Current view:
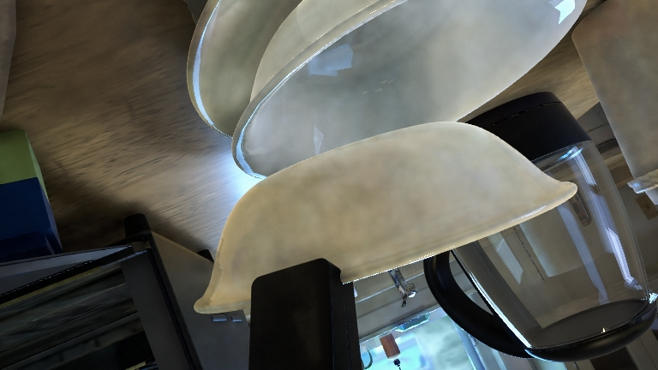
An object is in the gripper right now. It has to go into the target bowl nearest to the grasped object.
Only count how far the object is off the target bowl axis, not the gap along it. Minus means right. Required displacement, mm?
-29 mm
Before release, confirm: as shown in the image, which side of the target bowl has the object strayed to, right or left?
Left
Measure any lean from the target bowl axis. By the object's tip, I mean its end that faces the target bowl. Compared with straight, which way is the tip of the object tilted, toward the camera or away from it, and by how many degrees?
Toward the camera, 9°
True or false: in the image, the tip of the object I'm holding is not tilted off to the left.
True
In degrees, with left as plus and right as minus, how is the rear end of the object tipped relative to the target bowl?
+7°
